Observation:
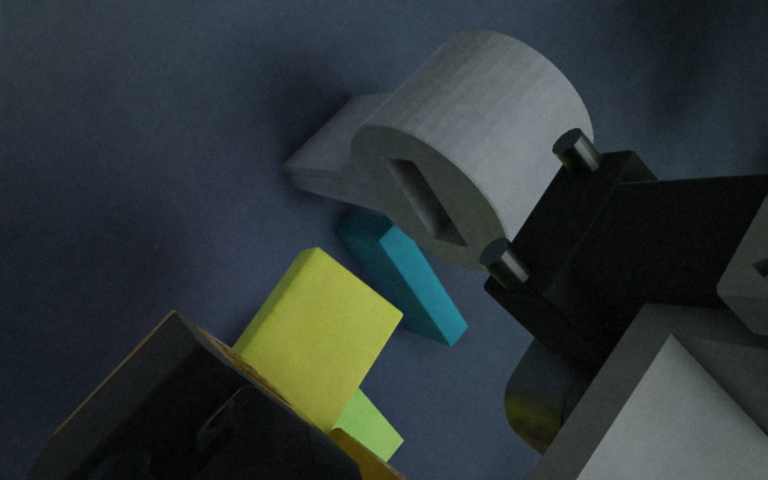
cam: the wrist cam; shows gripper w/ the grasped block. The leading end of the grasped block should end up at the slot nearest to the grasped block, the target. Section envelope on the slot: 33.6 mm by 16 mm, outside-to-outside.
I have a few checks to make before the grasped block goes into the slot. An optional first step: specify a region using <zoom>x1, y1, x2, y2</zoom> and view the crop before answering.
<zoom>230, 80, 590, 440</zoom>
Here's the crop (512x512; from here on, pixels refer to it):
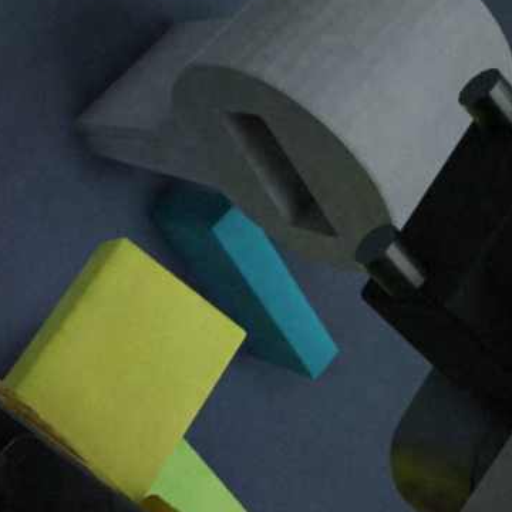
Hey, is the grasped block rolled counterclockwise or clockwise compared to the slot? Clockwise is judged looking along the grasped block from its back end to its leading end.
Counterclockwise
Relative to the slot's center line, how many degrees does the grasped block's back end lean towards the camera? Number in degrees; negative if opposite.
-0.7
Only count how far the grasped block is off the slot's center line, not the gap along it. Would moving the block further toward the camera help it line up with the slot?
No
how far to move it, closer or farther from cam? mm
farther, 2.0 mm
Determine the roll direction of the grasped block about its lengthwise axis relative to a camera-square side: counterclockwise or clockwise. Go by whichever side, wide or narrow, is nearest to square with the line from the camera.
Clockwise
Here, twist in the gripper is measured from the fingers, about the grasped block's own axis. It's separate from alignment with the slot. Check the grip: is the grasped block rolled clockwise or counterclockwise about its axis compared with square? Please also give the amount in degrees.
Counterclockwise, 6.7 degrees
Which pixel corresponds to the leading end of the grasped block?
(175, 285)
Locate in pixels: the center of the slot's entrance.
(277, 174)
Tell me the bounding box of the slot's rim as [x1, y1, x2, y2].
[215, 108, 335, 238]
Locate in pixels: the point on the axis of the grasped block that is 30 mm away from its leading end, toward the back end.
(85, 420)
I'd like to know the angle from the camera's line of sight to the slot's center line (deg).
64.9 degrees
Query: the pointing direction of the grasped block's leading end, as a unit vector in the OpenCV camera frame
[0.52, -0.78, 0.34]
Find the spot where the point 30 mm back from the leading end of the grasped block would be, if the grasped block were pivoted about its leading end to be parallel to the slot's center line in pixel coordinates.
(66, 405)
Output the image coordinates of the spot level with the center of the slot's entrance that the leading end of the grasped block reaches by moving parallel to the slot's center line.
(279, 170)
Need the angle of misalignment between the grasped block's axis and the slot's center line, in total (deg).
8.2 degrees
